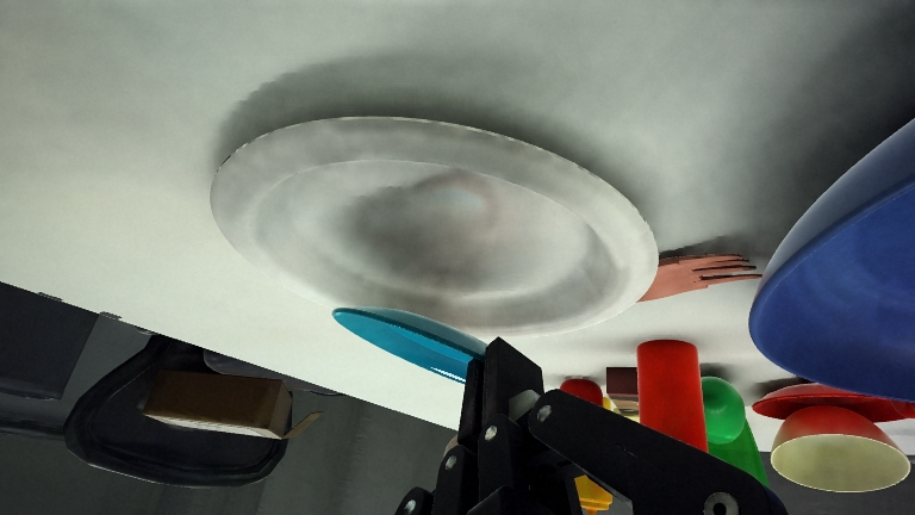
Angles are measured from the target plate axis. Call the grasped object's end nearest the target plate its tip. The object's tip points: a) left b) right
b

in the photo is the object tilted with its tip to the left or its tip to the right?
right

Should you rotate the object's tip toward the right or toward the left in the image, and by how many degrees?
Toward the left, 14°

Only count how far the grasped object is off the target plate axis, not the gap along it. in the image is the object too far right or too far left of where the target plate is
too far right

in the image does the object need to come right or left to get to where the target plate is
left

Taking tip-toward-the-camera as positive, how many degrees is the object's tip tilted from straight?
7 degrees

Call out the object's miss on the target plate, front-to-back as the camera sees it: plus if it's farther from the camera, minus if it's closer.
+20 mm

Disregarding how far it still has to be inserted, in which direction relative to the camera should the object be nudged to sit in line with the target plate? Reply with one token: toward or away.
toward
